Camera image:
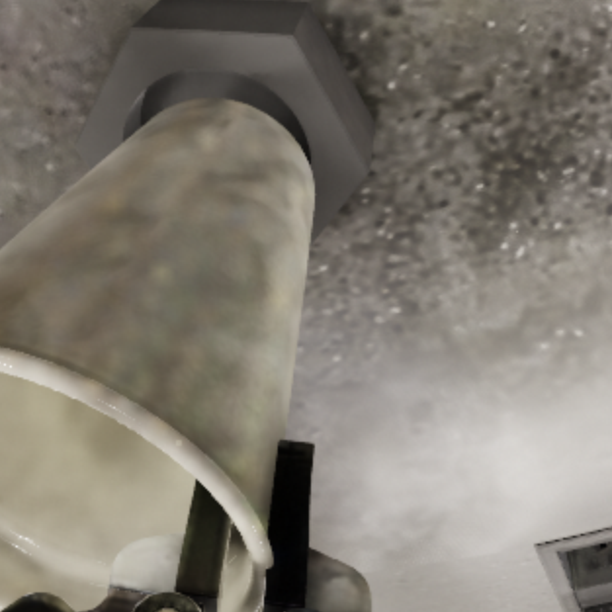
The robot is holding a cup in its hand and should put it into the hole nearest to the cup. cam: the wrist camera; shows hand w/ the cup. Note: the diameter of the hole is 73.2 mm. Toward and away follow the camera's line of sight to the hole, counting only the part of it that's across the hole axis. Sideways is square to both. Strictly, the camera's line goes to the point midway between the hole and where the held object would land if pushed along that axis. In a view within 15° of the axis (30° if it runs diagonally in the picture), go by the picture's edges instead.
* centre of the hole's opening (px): [214, 158]
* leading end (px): [220, 185]
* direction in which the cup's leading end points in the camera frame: [0.21, -0.46, 0.86]
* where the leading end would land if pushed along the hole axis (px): [237, 148]
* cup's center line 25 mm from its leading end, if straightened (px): [201, 226]
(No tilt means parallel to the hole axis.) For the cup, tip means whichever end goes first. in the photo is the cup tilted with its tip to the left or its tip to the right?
right
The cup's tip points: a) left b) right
b
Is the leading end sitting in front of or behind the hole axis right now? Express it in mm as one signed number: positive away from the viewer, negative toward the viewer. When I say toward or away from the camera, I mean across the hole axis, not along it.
-8.1
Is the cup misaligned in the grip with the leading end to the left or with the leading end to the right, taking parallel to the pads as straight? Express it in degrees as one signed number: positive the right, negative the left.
+7
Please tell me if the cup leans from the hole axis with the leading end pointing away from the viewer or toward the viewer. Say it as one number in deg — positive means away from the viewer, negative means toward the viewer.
+4
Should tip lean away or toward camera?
toward
